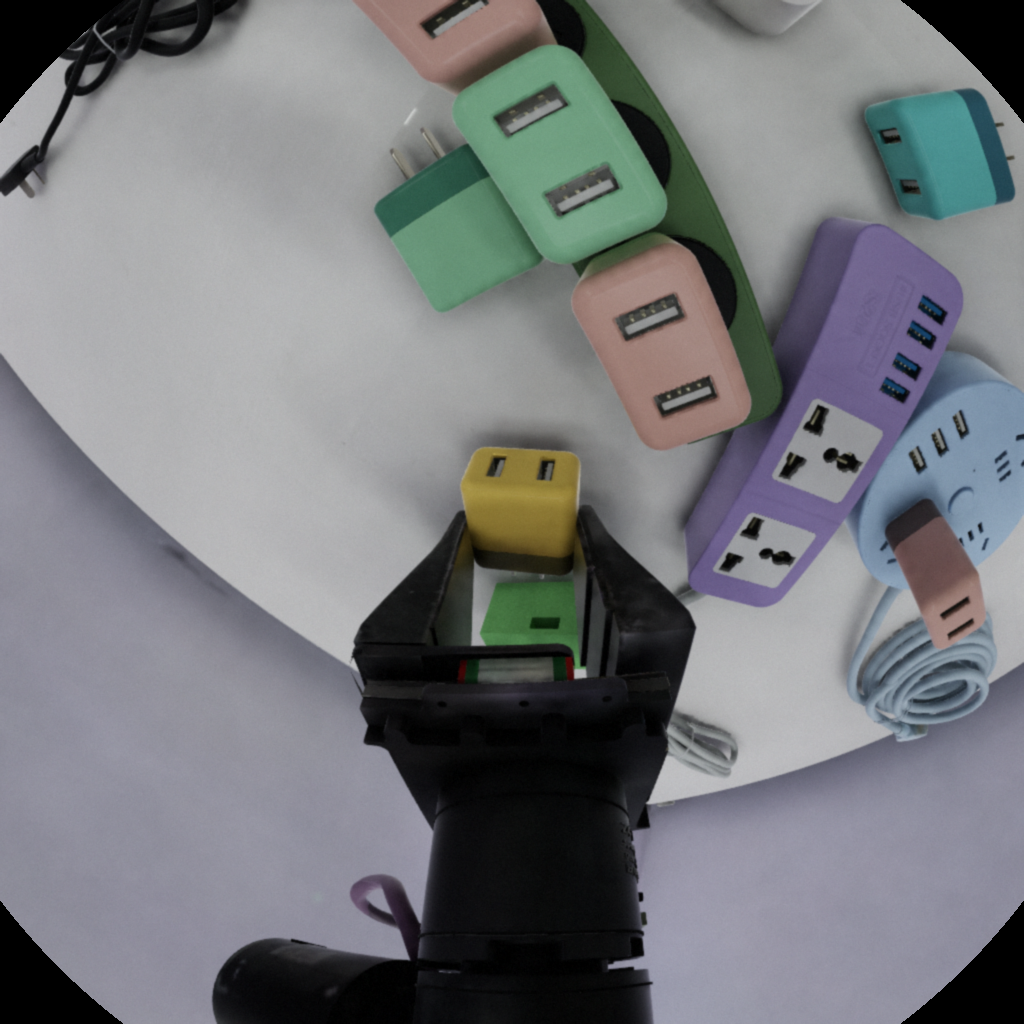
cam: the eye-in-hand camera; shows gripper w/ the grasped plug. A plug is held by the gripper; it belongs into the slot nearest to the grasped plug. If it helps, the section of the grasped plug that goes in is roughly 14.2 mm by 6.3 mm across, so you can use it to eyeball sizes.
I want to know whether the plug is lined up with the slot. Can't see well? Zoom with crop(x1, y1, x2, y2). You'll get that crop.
crop(430, 460, 620, 650)
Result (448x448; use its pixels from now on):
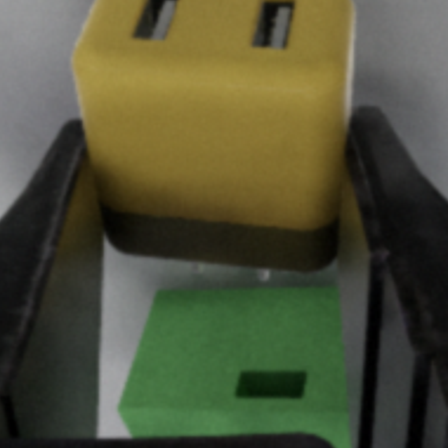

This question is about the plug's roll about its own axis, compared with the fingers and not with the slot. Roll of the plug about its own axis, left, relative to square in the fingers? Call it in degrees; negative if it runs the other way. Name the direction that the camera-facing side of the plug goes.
11

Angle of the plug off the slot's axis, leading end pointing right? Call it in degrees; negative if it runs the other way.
-9

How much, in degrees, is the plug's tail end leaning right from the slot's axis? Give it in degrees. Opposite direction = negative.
9

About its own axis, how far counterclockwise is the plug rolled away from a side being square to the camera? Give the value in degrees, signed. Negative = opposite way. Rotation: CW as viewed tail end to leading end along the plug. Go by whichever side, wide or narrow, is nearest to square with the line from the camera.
-13

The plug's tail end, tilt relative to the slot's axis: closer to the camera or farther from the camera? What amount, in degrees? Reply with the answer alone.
9° closer

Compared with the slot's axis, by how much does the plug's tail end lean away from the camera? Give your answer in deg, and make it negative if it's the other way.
-9
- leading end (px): (232, 269)
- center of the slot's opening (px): (270, 384)
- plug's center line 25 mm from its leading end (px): (226, 181)
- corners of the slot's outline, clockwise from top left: (240, 371), (307, 371), (302, 398), (234, 397)
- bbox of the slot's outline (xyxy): [234, 371, 307, 398]
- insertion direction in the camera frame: [0.26, 0.78, 0.57]
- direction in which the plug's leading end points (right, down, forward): [0.07, 0.72, 0.69]

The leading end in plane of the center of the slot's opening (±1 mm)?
no
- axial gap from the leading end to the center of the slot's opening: 35.9 mm
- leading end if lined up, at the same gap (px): (232, 270)
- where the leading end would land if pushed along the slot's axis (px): (270, 383)
